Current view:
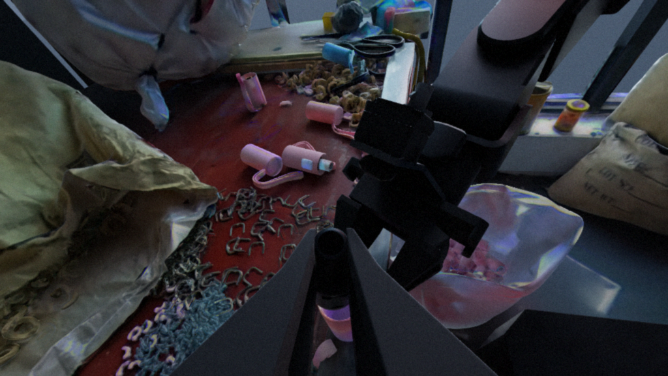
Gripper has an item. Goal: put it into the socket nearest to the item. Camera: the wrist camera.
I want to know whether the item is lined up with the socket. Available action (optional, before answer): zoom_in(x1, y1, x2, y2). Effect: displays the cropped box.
zoom_in(250, 196, 430, 376)
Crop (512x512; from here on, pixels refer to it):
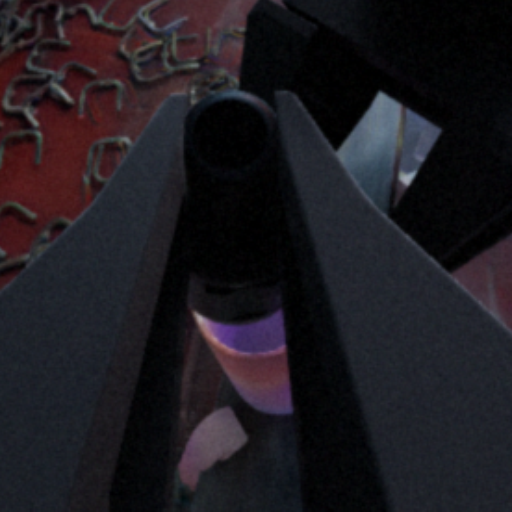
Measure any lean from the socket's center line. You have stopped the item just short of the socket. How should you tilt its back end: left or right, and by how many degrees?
Left, 5°
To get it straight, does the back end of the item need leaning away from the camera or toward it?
Away from the camera
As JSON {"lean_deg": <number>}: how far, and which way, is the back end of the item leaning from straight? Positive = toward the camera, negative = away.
{"lean_deg": 6}
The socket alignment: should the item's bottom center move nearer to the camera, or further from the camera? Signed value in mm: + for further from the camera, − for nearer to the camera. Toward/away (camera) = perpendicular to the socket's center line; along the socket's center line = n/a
+2
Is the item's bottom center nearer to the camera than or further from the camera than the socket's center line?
nearer
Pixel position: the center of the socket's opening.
(255, 286)
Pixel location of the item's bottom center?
(236, 251)
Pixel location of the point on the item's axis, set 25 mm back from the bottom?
(234, 205)
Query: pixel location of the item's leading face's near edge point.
(261, 322)
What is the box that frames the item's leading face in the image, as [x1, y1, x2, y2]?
[167, 184, 305, 326]
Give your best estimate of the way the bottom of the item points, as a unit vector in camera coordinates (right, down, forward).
[0.01, 0.61, 0.79]
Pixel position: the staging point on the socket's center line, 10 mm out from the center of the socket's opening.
(250, 271)
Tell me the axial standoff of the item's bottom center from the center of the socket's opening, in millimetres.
28
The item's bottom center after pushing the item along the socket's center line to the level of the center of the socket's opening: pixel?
(253, 297)
